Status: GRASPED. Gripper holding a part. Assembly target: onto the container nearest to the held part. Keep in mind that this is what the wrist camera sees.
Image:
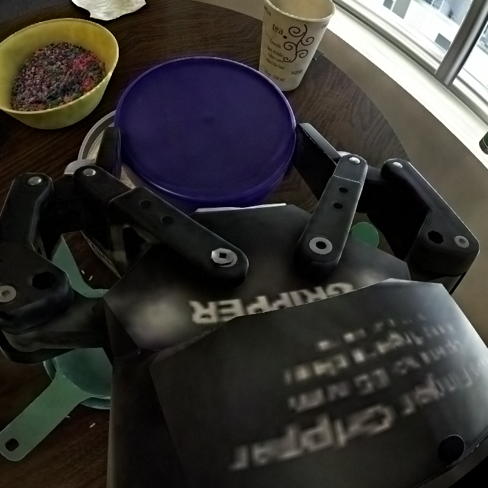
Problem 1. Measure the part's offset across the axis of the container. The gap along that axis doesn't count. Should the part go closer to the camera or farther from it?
Closer
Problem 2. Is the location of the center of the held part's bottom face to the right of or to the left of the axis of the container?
right
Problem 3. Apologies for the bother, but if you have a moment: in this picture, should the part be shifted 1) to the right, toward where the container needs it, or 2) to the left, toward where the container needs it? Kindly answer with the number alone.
2
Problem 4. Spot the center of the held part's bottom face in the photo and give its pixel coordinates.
[205, 134]
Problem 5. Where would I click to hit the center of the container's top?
[153, 157]
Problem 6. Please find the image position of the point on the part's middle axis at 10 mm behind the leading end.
[207, 123]
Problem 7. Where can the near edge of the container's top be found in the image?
[146, 231]
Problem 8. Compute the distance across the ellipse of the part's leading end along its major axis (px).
174 px
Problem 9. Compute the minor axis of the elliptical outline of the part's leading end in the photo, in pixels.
142 px
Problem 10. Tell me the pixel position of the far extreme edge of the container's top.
[159, 99]
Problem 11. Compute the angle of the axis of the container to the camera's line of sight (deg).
33°
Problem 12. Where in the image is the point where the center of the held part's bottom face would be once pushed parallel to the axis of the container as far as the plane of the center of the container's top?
[203, 150]
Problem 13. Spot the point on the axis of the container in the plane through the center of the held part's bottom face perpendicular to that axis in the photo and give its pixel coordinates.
[152, 141]
